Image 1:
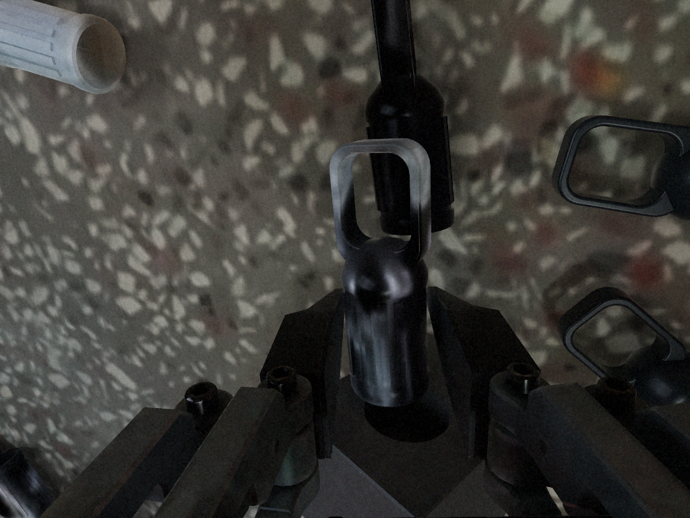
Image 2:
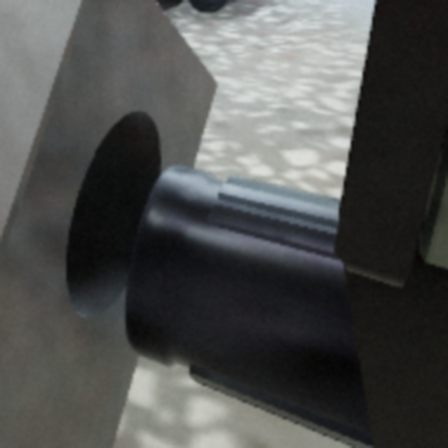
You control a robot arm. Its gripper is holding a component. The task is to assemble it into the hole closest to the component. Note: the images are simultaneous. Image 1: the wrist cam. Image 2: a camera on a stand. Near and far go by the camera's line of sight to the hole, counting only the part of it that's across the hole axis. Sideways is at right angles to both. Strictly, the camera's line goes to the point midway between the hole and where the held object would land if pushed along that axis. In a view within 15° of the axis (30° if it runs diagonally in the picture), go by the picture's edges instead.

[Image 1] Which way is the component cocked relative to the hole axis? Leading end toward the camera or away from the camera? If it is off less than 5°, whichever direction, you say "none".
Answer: none
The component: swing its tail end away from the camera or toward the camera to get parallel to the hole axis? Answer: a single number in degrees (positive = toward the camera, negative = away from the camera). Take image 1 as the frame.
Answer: -1.0
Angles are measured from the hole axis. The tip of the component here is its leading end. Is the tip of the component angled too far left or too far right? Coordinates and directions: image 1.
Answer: Too far right
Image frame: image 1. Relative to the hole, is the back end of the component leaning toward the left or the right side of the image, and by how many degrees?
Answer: Toward the left side, 5.2 degrees
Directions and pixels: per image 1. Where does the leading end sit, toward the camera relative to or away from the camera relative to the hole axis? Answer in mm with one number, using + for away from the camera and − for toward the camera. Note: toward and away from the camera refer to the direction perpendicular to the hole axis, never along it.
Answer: +9.6
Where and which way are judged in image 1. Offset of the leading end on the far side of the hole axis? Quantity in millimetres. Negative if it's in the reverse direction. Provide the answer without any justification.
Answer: +9.6
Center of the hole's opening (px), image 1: (406, 409)
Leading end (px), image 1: (390, 381)
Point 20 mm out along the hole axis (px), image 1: (411, 357)
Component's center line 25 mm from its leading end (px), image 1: (387, 317)
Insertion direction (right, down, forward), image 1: [-0.02, 0.94, 0.35]
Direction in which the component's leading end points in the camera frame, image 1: [0.08, 0.94, 0.35]
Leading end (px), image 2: (158, 256)
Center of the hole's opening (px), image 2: (118, 213)
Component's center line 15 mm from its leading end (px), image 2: (272, 293)
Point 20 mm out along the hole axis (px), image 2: (277, 270)
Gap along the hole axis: 3.3 mm
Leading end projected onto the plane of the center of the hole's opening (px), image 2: (136, 248)
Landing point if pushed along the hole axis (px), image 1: (389, 388)
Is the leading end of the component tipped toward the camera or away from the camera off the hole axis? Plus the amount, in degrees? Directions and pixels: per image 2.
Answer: 3.6° toward
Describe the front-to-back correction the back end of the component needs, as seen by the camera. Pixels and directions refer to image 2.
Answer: Leaning toward the camera
